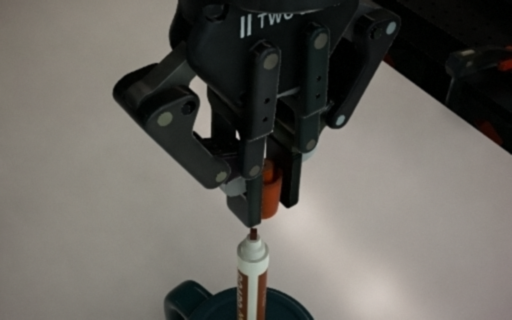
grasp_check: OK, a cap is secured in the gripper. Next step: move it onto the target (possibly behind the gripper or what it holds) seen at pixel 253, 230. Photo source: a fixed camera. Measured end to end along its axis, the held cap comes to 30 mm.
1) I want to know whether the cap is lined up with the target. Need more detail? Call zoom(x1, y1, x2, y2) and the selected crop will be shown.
zoom(200, 150, 300, 250)
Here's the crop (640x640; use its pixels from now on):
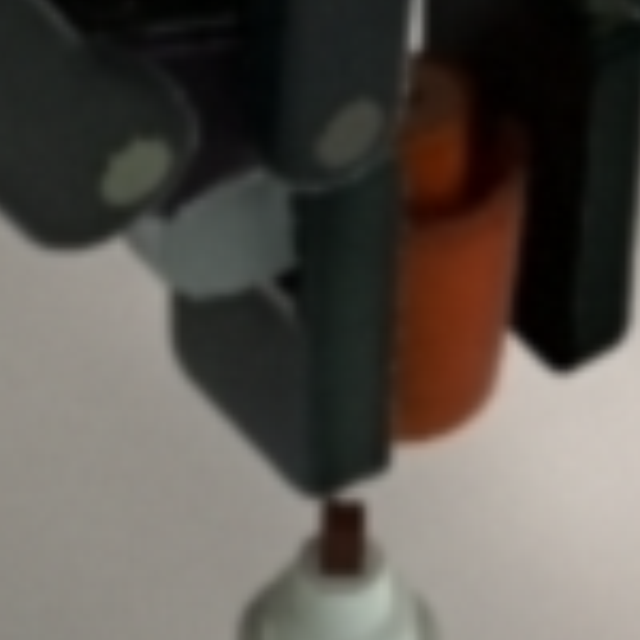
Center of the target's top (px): (343, 514)
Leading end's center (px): (389, 361)
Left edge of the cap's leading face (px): (276, 357)
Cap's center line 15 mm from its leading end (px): (396, 234)
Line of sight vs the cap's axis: 42°
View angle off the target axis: 40°
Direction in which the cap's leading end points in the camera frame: [-0.03, 0.72, 0.69]
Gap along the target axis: 15.4 mm
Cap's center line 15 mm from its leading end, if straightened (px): (394, 233)
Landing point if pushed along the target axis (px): (384, 484)
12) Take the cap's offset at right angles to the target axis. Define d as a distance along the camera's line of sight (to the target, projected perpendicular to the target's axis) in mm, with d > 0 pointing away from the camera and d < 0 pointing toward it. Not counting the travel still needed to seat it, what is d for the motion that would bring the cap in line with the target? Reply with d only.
-3.4
